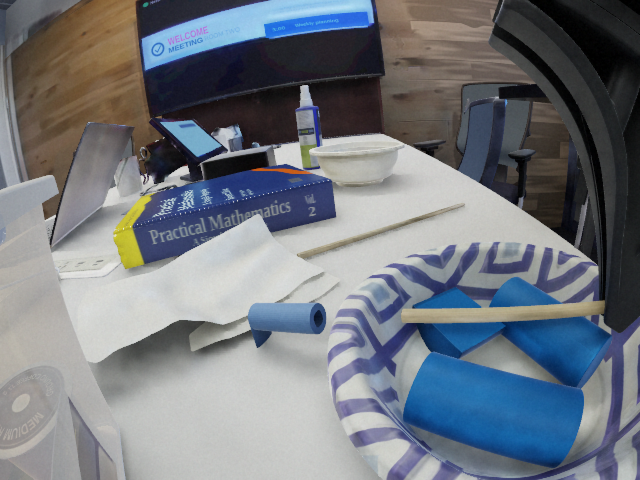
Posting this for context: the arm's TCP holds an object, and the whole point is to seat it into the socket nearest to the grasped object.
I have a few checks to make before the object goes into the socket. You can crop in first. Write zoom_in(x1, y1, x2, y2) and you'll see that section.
zoom_in(280, 170, 480, 370)
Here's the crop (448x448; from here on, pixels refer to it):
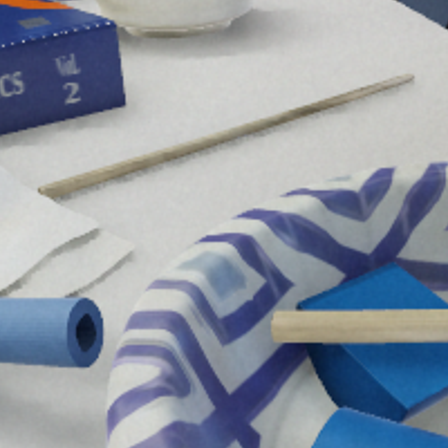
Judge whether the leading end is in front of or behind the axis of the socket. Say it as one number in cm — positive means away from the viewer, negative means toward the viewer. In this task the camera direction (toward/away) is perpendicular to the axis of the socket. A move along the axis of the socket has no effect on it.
0.2
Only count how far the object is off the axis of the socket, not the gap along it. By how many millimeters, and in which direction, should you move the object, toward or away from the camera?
2 mm toward the camera
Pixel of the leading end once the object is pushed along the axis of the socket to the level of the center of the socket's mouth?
[91, 327]
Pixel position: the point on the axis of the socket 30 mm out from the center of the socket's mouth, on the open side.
[221, 333]
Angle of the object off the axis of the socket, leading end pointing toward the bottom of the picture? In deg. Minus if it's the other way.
-2
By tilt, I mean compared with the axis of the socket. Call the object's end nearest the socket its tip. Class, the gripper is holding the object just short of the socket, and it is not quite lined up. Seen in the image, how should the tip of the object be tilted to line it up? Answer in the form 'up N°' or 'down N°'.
down 2°
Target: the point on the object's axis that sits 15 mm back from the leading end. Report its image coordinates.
[353, 326]
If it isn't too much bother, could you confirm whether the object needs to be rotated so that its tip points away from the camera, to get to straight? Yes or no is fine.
Yes
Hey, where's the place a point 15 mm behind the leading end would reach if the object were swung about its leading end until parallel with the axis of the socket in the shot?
[353, 323]
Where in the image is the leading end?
[274, 326]
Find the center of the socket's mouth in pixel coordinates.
[86, 333]
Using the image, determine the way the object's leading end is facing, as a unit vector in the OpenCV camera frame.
[-0.87, 0.06, 0.48]
